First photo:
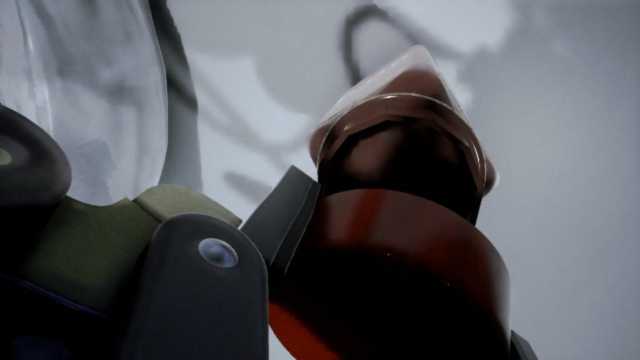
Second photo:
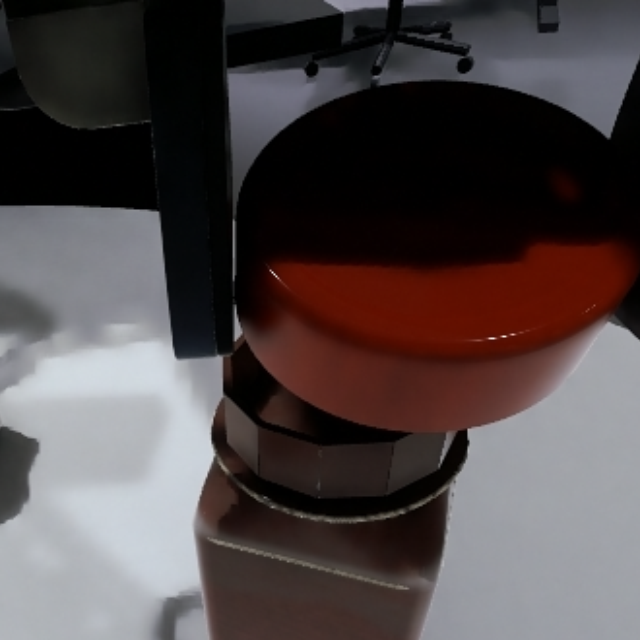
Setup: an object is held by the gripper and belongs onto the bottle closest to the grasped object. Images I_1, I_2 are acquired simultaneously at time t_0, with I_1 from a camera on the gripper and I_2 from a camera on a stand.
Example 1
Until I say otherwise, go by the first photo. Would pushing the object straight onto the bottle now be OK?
Not yet. Swing the object's back end 9 deg to the right and 14 deg toward the viewer, pivoting on its leading end. Shift the object 10.4 mm toward the viewer. Then slide it straight on.
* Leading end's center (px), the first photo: (390,279)
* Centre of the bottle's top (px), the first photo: (396,195)
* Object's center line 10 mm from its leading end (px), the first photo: (378,319)
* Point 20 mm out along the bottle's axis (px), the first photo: (392,237)
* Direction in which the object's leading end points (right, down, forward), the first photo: [0.34, -0.54, 0.77]
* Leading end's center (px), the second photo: (405,287)
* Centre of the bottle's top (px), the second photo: (339,363)
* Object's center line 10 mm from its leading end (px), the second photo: (423,226)
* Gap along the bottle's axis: 18.0 mm
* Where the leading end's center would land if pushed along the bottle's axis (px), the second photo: (388,395)
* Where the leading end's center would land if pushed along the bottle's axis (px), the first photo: (393,236)
